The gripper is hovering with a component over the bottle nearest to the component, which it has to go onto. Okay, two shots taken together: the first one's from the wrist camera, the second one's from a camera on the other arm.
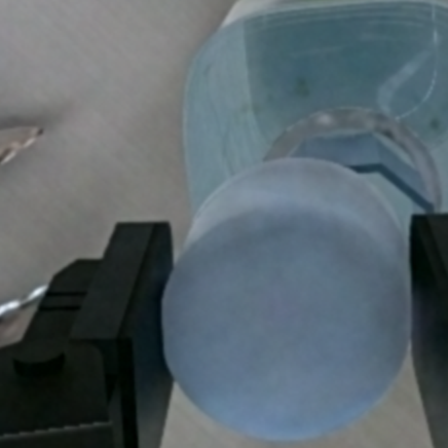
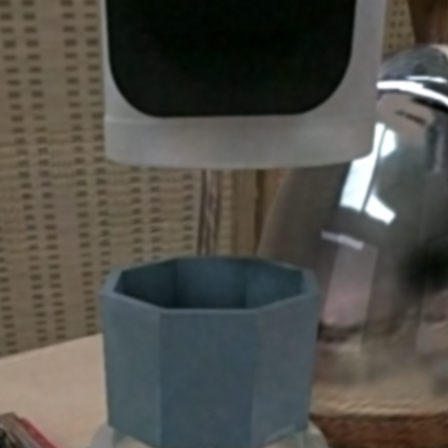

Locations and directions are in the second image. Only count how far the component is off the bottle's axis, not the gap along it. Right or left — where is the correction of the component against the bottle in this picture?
Left
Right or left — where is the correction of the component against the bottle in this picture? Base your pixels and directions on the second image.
Left
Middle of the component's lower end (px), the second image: [237, 153]
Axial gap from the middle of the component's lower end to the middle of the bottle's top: 12.6 mm
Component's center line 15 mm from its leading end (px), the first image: [298, 312]
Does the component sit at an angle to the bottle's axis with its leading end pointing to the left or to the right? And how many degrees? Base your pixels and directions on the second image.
0 degrees
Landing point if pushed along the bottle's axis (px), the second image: [234, 262]
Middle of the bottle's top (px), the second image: [210, 280]
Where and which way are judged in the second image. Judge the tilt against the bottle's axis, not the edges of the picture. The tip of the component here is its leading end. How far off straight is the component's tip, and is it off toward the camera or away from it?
2°, toward the camera
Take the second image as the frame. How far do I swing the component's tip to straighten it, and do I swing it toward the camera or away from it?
2°, away from the camera
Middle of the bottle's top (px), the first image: [352, 246]
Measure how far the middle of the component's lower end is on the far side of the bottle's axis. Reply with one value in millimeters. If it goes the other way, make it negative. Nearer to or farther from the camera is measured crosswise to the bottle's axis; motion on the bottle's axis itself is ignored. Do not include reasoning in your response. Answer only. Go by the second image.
+8.8
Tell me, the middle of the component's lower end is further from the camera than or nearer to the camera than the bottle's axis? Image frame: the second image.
Further
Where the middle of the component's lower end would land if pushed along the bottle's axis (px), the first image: [293, 233]
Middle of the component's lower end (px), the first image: [296, 266]
